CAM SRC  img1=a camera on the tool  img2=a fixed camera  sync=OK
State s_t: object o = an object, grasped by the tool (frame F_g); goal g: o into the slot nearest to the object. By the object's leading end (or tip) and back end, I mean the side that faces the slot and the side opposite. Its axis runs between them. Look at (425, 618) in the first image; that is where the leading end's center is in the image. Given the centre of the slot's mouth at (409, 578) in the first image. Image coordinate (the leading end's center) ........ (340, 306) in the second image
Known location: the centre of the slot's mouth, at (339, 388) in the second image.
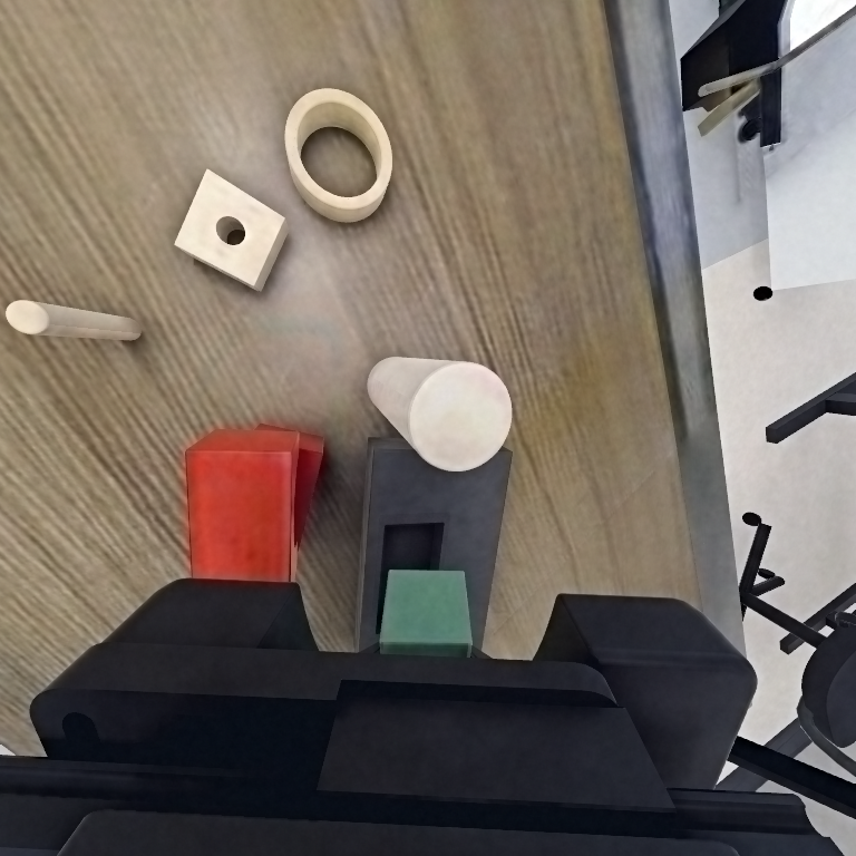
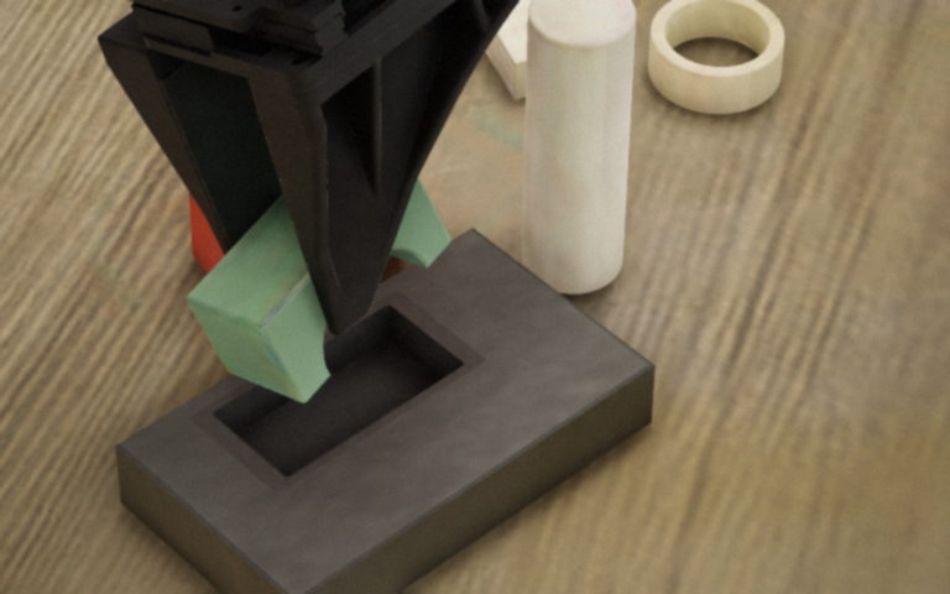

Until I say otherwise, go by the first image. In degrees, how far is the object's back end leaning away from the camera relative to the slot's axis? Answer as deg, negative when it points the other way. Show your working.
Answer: Leading end at (425, 618)
10 mm back along its center line: (424, 641)
If it were straight, that would be at (431, 636)
The difference has a component of 2.9 px away from the camera
At about 1.93 px/mm, that's 2.9 / 1.93 = 1.5 mm
Its back end leans asin(1.5 / 10) = 9° that way, so its leading end points towards the camera
Answer: 9
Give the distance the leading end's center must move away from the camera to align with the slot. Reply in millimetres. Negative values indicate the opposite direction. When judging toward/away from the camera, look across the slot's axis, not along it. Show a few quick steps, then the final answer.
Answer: The first image: leading end at (425, 618), slot at (409, 578)
The second image: leading end at (340, 306), slot at (339, 388)
Let g be the gap along the axis, d the offset away from the first image's camera, and s the offset to the right in the first image
s ≈ 0.4 mm
In the first image it looks 17.1 mm out along the axis: 0.63 g + 0.78 d = 17.1
In the second image it looks 21.0 mm out along the axis: 0.7 g - 0.63 d - 0.34 s = 21.0
Solving: g = 28.9 mm, d = -1.4 mm
Answer: 1.4
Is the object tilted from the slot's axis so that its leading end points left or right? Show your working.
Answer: Leading end at (425, 618)
10 mm back along its center line: (424, 641)
If it were straight, that would be at (431, 636)
The difference has a component of 8.4 px left
At about 2.55 px/mm, that's 8.4 / 2.55 = 3.3 mm
Its back end leans asin(3.3 / 10) = 19° that way, so its leading end points right
Answer: right
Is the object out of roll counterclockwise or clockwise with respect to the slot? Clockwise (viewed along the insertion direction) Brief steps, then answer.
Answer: Across its leading end, its midline runs from (390, 617) to (459, 618)
Matched to the slot, that would run from (390, 615) to (458, 621)
So it's rolled about 7° counterclockwise
Answer: counterclockwise
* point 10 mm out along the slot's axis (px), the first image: (414, 591)
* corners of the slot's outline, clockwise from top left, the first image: (384, 524), (444, 522), (431, 626), (375, 634)
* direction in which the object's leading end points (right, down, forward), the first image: [0.00, -0.45, 0.89]
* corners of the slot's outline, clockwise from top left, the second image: (211, 413), (389, 303), (465, 364), (286, 478)
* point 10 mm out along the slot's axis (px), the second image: (338, 361)
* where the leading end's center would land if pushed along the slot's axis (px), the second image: (343, 385)
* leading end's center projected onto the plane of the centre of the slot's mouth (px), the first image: (409, 576)
